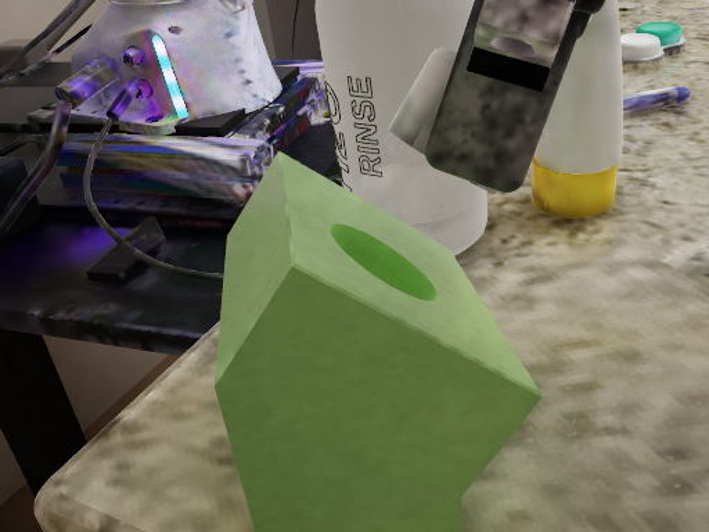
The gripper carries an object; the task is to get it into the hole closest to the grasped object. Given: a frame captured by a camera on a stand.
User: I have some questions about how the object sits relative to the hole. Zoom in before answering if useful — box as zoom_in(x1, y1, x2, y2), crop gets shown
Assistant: zoom_in(250, 0, 590, 340)
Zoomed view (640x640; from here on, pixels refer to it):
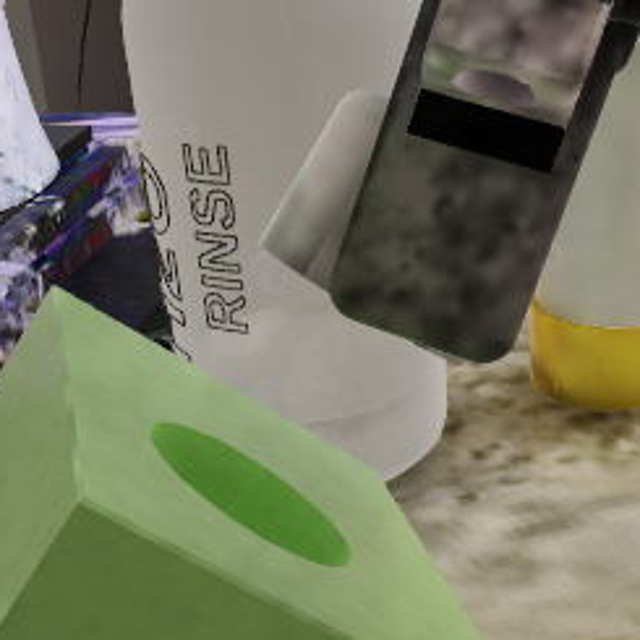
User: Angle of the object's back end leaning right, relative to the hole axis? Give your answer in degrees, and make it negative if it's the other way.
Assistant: -3
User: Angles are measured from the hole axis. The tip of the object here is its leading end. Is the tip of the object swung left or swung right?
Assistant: It's swung right.
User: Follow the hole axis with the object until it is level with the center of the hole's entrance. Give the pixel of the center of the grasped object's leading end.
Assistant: [236, 486]
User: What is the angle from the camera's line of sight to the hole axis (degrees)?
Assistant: 75 degrees
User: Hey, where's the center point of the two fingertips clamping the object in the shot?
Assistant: [419, 331]
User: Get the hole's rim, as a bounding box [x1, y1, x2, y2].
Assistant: [149, 422, 351, 567]
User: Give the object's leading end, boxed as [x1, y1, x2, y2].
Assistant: [258, 242, 463, 366]
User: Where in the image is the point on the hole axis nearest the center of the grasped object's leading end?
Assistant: [375, 311]
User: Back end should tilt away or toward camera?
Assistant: toward
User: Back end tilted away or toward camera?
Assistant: away
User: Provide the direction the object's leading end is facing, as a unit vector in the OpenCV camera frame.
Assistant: [-0.50, 0.83, 0.24]
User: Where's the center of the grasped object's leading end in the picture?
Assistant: [361, 303]
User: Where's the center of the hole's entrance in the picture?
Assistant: [252, 492]
